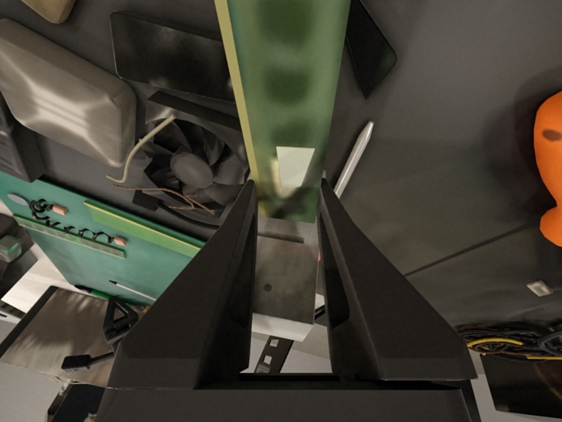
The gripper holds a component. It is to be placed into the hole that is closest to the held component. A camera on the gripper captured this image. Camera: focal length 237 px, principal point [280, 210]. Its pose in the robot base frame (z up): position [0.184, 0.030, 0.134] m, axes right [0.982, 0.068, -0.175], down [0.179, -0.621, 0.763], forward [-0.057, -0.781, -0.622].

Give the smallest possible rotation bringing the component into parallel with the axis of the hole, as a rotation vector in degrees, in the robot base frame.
[-7, 0, -5]
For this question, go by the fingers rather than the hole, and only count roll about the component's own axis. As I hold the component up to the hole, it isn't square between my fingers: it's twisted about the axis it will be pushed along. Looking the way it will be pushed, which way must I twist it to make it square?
Counterclockwise
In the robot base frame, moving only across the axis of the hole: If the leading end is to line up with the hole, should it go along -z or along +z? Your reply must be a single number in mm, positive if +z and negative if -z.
+3.9
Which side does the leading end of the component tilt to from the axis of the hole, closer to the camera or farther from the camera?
farther
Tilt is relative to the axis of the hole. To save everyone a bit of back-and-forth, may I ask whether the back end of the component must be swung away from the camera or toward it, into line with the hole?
Away
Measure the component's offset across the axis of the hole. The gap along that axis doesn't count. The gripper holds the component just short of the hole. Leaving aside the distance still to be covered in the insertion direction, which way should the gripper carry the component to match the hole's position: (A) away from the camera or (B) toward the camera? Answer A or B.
B
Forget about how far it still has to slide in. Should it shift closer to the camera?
Yes
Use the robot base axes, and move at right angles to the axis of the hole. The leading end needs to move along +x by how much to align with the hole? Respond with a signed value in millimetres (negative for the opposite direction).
-3.5
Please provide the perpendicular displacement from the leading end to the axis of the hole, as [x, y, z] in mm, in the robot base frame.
[-3.5, 0.0, 3.9]
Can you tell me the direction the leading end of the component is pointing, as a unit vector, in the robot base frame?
[0.09, -0.99, -0.12]
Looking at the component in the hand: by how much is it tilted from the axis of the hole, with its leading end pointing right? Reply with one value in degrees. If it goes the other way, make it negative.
+5
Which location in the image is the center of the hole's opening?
[278, 236]
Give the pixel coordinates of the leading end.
[287, 217]
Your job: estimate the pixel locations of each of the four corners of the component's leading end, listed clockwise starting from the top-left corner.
[262, 211], [315, 217], [314, 223], [260, 217]
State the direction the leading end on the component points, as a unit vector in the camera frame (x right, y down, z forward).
[0.04, 0.54, 0.84]
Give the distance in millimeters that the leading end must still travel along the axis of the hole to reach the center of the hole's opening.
14.6 mm
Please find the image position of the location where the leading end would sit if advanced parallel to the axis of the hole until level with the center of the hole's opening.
[285, 231]
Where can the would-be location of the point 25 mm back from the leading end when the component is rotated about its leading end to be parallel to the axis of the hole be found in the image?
[292, 185]
